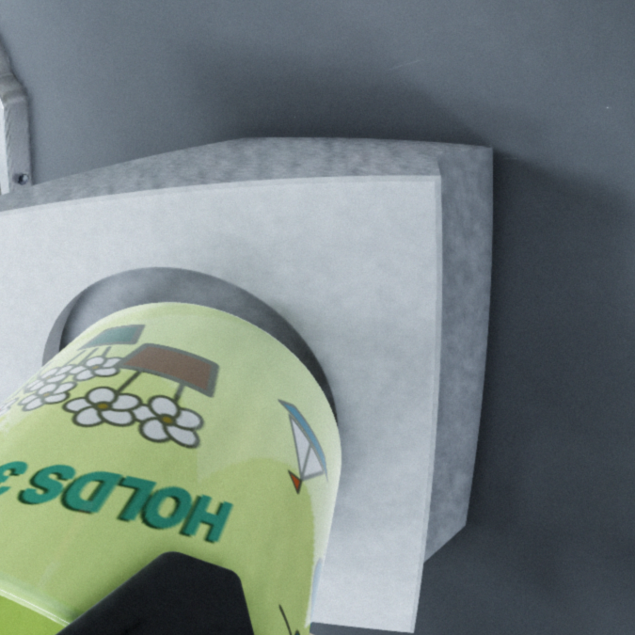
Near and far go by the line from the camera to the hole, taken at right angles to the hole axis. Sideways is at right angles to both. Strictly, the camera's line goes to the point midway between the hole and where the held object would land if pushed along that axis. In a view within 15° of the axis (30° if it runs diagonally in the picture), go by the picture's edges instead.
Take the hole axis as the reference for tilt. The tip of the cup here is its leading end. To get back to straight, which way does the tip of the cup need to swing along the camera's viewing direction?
Toward the camera

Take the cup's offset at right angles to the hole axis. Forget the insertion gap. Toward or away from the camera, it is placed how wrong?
Too far away from the camera

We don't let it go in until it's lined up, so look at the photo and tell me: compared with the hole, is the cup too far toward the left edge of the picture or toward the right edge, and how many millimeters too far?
Toward the right edge, 6 mm
